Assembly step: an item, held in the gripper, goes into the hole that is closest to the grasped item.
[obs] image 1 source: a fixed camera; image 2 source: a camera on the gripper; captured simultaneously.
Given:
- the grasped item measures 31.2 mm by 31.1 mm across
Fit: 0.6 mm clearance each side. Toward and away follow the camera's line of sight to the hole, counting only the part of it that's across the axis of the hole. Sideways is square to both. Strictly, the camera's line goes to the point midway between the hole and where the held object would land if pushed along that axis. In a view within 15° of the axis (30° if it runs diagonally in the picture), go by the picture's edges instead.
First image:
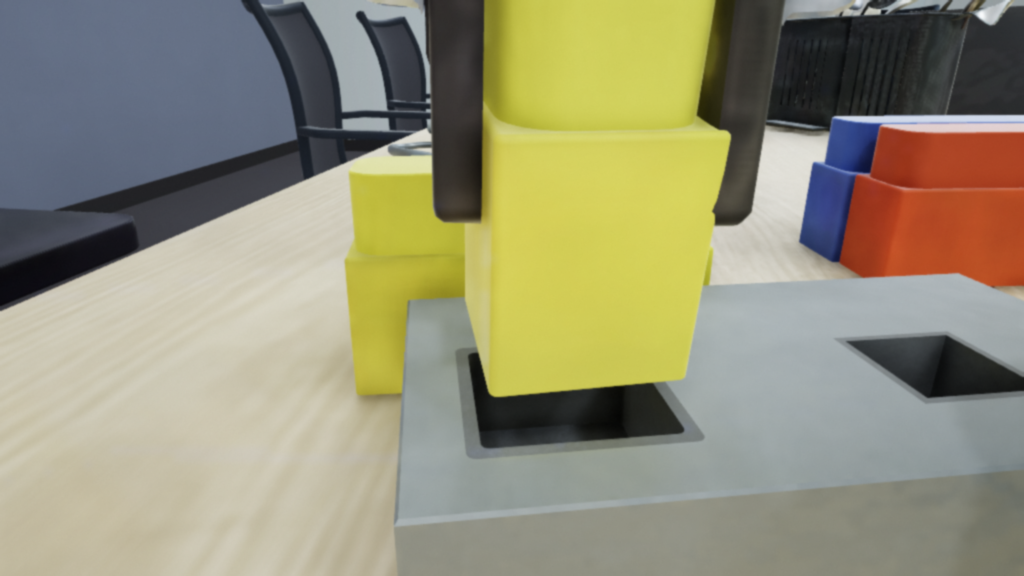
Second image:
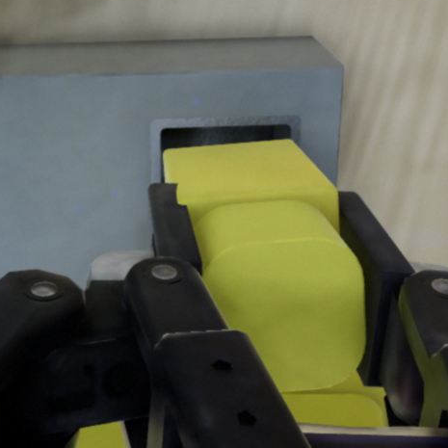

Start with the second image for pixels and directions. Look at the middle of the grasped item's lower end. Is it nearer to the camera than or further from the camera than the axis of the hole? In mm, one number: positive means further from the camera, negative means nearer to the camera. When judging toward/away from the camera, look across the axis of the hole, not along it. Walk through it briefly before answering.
The second image: leading end at [231, 206], hole at [224, 186]
The first image: leading end at [565, 334], hole at [564, 388]
Let g be the gap along the axis, d the offset away from the second image's camera, and s the offset to the right in the second image
s ≈ -0.1 mm
In the second image it looks 5.0 mm out along the axis: 0.44 g + 0.9 d = 5.0
In the first image it looks 9.1 mm out along the axis: 0.87 g + 0.42 d - 0.27 s = 9.1
Solving: g = 10.1 mm, d = 0.6 mm
Final answer: 0.6
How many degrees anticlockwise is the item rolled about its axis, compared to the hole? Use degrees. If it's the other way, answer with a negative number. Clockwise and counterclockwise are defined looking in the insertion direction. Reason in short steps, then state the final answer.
Across its leading end, its midline runs from [167, 211] to [296, 201]
Matched to the hole, that would run from [166, 208] to [296, 205]
So it's rolled about 3° anticlockwise
Final answer: 3
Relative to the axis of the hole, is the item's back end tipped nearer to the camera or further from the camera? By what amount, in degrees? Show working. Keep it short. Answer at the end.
Leading end at [231, 206]
50 mm back along its center line: [274, 295]
If it were straight, that would be at [277, 328]
The difference has a component of 30.2 px nearer to the camera
At about 4.78 px/mm, that's 30.2 / 4.78 = 6.3 mm
Its back end leans asin(6.3 / 50) = 7° that way, so its leading end points further from the camera
Final answer: Nearer, 7°
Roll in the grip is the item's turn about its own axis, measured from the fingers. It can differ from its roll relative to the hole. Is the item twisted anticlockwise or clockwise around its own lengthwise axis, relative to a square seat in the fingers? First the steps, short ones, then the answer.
Across its leading end, its midline runs from [167, 211] to [296, 201]
Square in the fingers, that would run from [167, 203] to [296, 209]
So it's rolled about 7° anticlockwise
Final answer: Anticlockwise
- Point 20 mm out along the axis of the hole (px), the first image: [568, 282]
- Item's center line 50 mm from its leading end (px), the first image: [590, 19]
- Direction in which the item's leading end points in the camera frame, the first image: [-0.03, 0.88, 0.47]
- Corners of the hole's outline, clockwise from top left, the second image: [160, 128], [291, 124], [286, 242], [160, 246]
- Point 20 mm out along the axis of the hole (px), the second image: [238, 223]
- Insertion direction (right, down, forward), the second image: [-0.02, -0.29, 0.96]
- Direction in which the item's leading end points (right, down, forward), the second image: [0.00, -0.17, 0.99]
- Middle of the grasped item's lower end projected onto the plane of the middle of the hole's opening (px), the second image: [225, 188]
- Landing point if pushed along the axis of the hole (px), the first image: [563, 386]
